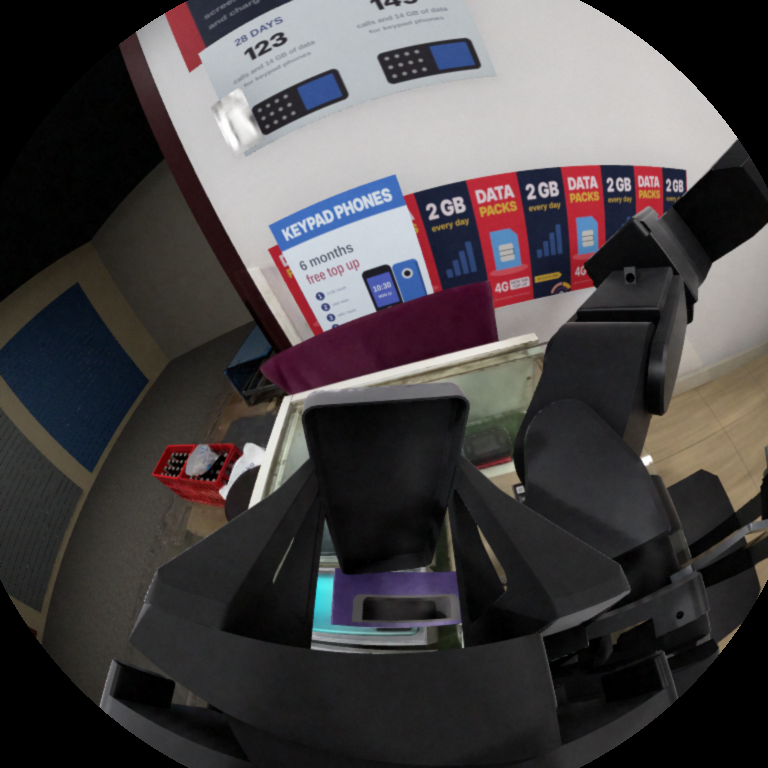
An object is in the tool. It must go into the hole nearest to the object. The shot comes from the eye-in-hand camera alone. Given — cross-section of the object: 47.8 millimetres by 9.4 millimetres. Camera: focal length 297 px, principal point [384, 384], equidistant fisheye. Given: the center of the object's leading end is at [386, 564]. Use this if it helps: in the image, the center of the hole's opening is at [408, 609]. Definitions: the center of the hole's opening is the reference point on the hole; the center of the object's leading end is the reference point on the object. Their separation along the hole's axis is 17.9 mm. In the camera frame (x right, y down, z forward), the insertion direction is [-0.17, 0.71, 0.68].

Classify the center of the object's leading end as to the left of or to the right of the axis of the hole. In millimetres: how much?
Left, 16.2 mm

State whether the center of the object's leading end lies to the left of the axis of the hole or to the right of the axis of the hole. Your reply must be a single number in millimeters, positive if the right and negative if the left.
-16.2

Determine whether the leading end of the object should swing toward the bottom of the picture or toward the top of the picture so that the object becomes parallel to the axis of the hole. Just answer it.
Up

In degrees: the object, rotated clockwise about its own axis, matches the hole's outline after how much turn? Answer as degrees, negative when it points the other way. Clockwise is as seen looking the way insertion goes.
6

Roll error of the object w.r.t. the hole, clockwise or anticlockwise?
Anticlockwise

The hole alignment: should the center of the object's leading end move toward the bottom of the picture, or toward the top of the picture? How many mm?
Down, 24.9 mm

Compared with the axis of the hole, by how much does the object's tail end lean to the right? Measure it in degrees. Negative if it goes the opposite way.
-10

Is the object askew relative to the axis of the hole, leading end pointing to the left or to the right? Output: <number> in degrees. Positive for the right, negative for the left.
10

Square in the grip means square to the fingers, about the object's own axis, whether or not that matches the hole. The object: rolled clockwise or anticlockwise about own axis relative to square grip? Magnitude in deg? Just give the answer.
Anticlockwise, 6°

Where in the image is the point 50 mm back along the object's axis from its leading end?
[386, 517]

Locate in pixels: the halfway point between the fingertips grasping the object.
[387, 463]

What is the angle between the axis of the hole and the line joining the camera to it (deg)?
14°

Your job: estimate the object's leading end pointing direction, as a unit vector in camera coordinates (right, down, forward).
[0.00, 0.85, 0.52]

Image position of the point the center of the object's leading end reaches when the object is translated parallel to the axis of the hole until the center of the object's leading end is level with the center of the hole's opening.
[380, 570]

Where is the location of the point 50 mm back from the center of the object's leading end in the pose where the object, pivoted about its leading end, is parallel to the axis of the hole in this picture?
[408, 541]
